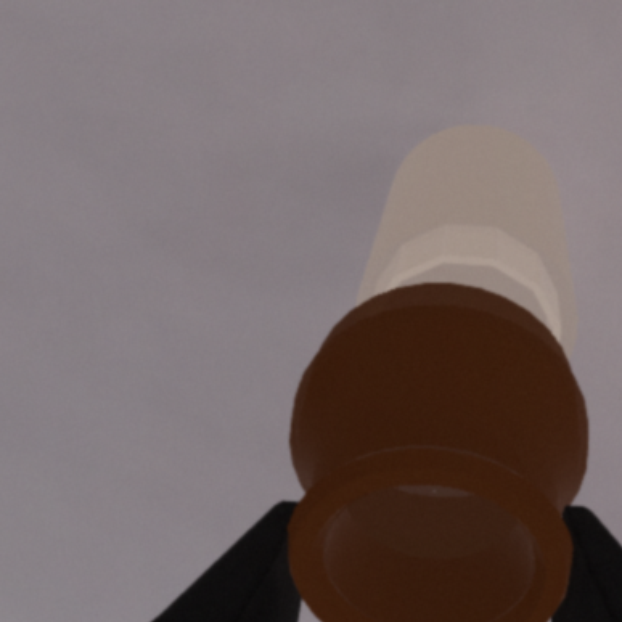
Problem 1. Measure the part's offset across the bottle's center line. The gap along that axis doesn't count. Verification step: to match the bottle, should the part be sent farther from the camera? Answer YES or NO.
YES
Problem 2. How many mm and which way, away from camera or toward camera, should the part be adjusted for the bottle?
6.8 mm away from the camera.
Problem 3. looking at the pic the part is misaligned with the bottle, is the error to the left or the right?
to the left
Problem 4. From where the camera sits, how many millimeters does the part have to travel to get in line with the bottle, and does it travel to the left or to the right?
2.6 mm, to the right
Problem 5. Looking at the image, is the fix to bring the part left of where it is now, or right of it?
The fix is to bring it right.
